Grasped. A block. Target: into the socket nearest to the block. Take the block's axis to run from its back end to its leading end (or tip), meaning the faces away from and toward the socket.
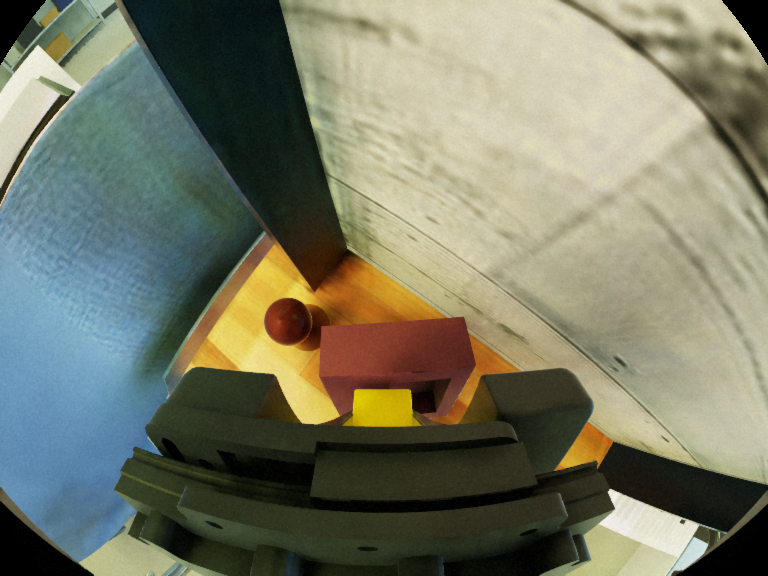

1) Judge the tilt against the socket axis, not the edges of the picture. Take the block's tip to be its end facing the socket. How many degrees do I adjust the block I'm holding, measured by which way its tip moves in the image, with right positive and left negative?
-2.7°
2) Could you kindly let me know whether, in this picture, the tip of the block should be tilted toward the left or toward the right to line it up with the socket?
The tip should be tilted toward the left.
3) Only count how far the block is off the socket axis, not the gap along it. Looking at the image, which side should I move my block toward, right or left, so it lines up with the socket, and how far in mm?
Right, 20.8 mm
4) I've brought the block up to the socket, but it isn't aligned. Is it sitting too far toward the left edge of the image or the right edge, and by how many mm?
The left edge, 20.8 mm
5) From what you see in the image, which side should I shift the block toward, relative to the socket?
The right
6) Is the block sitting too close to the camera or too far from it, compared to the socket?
Too close
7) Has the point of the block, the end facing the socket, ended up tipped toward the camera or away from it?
Away from it
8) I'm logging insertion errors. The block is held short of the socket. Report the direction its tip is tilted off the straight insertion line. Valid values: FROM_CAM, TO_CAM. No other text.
FROM_CAM
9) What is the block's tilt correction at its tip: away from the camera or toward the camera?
The tip needs 15.0° toward the camera.
